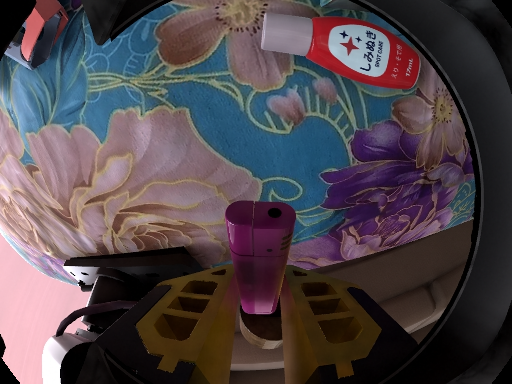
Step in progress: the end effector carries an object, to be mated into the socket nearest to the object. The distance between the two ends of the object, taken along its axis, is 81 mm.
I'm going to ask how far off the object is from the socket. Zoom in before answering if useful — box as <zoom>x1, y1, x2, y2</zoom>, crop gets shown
<zoom>210, 240, 320, 350</zoom>
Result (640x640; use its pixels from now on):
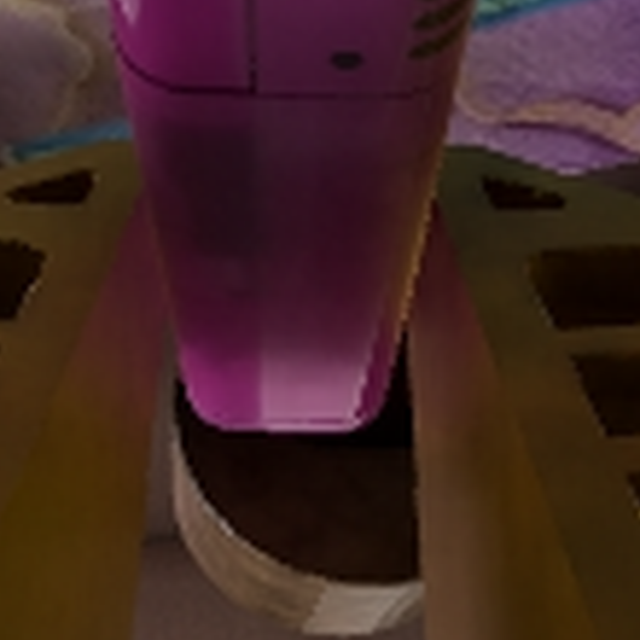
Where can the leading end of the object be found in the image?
(286, 387)
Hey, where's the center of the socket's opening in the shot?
(370, 401)
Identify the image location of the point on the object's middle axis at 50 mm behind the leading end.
(288, 155)
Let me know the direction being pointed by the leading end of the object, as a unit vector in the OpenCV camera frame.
[0.01, 0.76, 0.65]
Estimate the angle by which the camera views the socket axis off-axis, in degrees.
21°
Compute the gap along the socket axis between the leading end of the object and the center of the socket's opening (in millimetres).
10 mm
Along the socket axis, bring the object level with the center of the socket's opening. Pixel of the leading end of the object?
(279, 417)
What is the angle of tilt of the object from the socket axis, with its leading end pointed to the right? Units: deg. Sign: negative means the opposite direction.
3
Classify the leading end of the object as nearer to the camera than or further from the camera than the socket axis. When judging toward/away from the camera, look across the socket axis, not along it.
nearer
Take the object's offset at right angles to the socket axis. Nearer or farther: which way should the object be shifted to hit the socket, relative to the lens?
Farther
